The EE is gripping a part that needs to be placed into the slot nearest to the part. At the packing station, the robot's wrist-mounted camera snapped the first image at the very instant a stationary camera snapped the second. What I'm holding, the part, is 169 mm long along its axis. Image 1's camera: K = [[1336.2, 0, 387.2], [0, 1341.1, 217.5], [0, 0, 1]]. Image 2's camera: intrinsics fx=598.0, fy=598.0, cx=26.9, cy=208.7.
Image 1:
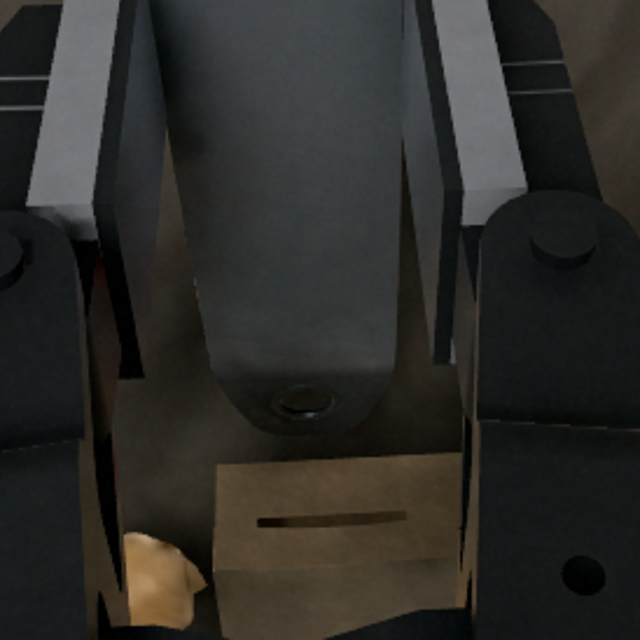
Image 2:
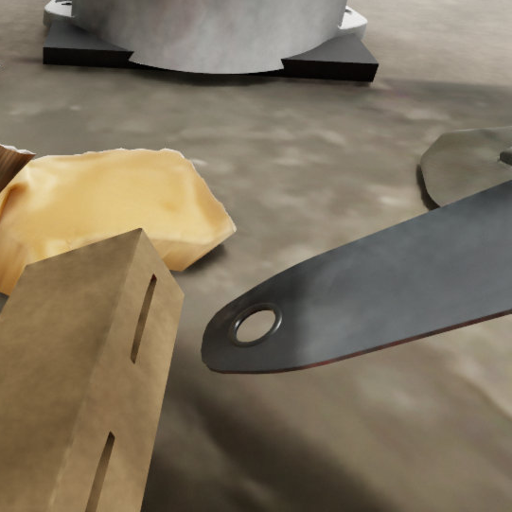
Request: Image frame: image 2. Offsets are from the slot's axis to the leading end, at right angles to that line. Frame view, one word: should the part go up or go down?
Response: up
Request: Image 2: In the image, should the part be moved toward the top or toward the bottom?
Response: Top
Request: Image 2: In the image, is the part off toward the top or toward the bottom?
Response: Bottom
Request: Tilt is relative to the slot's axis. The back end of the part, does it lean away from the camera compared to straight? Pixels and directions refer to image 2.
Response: No
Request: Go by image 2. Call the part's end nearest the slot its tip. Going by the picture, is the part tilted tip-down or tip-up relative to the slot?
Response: tip-down
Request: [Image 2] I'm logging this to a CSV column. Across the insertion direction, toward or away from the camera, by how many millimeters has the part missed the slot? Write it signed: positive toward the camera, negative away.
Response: -10.2
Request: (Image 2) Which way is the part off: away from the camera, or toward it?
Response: away
